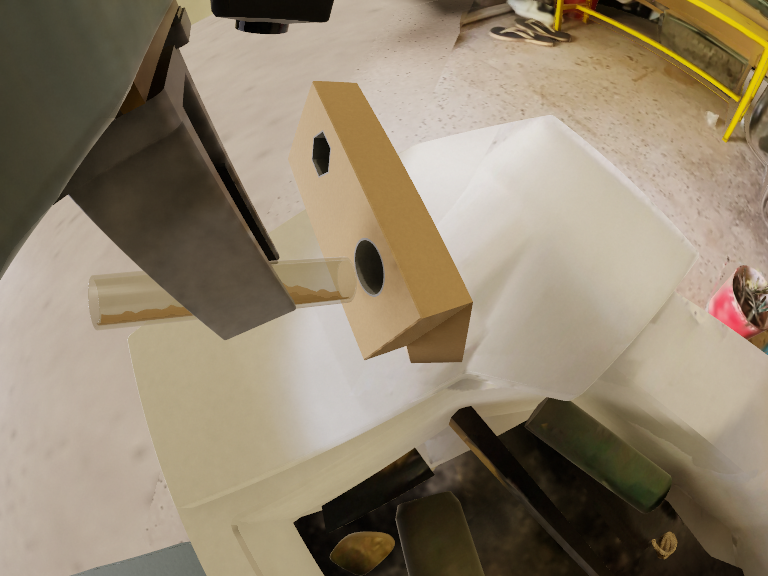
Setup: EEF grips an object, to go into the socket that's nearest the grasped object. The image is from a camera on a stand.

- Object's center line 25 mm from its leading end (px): (289, 284)
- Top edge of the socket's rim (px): (362, 240)
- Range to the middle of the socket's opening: 14.9 cm
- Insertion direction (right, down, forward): [0.84, -0.21, 0.50]
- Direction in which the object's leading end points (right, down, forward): [0.85, -0.09, 0.53]
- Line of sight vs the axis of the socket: 61°
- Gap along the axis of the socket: 6.4 mm
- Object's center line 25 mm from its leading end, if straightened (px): (289, 292)
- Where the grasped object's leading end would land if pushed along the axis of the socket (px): (359, 276)

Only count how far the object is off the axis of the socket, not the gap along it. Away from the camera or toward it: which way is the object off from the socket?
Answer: away

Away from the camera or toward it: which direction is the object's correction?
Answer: Toward the camera.

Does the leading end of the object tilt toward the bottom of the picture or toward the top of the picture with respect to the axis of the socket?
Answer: Down

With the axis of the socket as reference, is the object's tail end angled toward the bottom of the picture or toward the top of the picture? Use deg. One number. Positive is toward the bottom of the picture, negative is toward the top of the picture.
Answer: -7

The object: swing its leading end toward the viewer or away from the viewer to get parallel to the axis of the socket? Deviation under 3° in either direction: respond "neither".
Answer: neither
